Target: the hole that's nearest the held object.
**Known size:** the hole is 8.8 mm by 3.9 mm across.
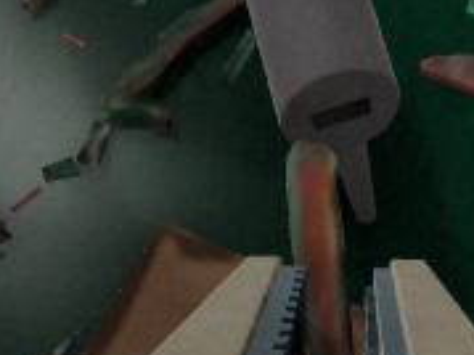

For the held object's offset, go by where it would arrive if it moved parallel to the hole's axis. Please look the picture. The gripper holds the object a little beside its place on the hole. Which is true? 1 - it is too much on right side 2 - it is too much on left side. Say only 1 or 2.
2
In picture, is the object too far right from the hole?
No
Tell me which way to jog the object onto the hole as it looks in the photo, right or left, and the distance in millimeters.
Right, 5.4 millimeters
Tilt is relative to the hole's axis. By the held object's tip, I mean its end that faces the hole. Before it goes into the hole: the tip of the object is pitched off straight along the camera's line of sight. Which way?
Toward the lens
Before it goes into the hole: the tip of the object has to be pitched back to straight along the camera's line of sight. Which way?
Away from the lens
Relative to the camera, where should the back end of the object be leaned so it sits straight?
Toward the camera
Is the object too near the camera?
Yes
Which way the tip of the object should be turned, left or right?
It should be turned to the left.
